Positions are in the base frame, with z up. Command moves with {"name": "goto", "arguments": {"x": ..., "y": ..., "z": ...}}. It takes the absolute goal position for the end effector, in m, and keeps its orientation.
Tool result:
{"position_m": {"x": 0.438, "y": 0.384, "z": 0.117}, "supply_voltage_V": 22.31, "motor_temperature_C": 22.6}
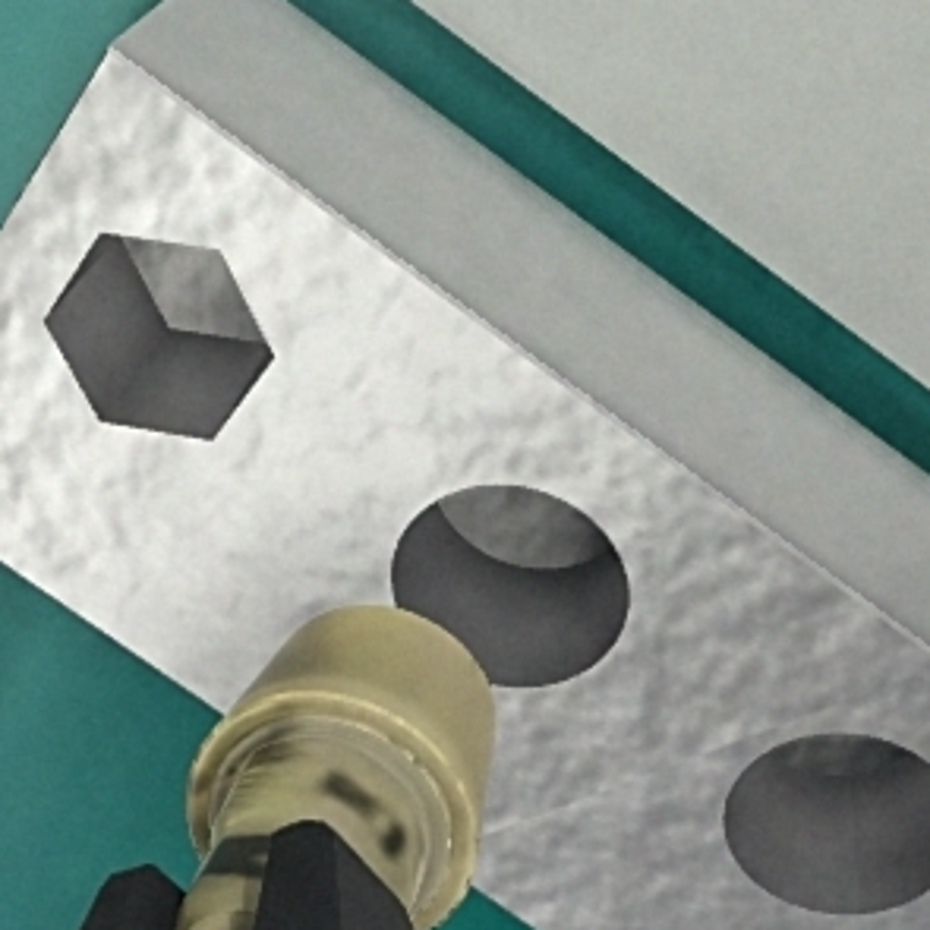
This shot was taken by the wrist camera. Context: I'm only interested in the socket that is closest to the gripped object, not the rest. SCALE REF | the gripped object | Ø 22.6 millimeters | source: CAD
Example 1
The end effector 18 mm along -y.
{"name": "goto", "arguments": {"x": 0.438, "y": 0.366, "z": 0.117}}
